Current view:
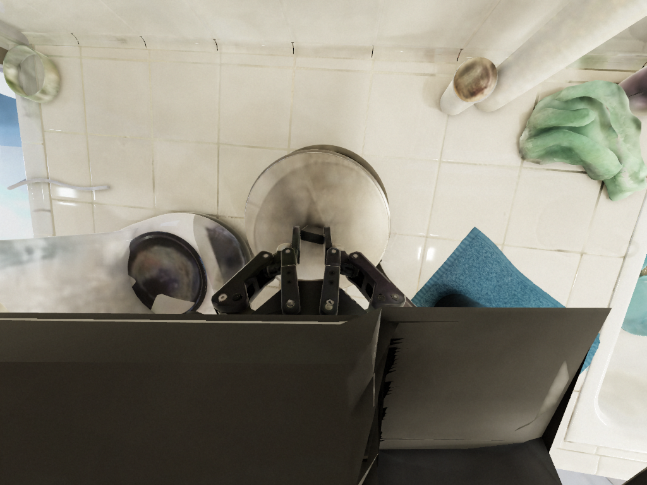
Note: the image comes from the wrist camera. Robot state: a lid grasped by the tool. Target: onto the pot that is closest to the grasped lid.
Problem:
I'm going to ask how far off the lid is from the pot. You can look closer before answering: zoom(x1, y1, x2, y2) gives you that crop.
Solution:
zoom(210, 90, 490, 370)
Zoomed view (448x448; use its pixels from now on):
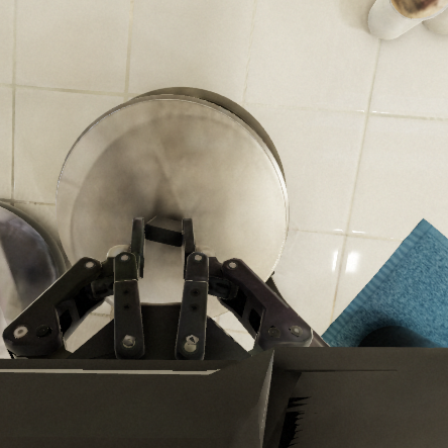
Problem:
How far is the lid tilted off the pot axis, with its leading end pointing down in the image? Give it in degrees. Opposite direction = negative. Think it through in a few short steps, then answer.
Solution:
Leading end at [170, 221]
30 mm back along its center line: [165, 232]
If it were straight, that would be at [164, 225]
The difference has a component of 7.7 px down in the image
At about 1.5 px/mm, that's 7.7 / 1.5 = 5.1 mm
Its rear end leans asin(5.1 / 30) = 10° that way, so its leading end points up in the image
Answer: -10
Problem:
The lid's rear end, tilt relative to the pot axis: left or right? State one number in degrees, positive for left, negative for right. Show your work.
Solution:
Leading end at [170, 221]
30 mm back along its center line: [165, 232]
If it were straight, that would be at [164, 225]
The difference has a component of 0.3 px right
At about 1.49 px/mm, that's 0.3 / 1.49 = 0.2 mm
Its rear end leans asin(0.2 / 30) = 0° that way
Answer: 0
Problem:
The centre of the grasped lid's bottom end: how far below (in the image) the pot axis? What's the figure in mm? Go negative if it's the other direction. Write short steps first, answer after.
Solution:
Leading end at [170, 221], pot at [177, 201]
Gap along the axis ≈ 17.7 mm
Pushed straight on, it lands at [172, 219]
Its miss has a component of 18.1 px down in the image
Scale that way ≈ 1.25 px/mm
Offset = 18.1 / 1.25 = 14.5 mm
Answer: 14.5
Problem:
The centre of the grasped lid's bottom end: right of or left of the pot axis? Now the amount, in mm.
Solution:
left, 3.9 mm
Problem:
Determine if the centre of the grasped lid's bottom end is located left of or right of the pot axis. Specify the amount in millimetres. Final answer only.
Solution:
left, 3.9 mm
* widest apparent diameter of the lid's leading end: 236 px
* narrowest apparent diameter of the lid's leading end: 224 px
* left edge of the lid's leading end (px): [56, 220]
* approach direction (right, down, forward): [0.08, -0.15, 0.99]
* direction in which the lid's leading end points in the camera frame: [0.07, -0.32, 0.95]
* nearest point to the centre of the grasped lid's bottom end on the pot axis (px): [175, 202]
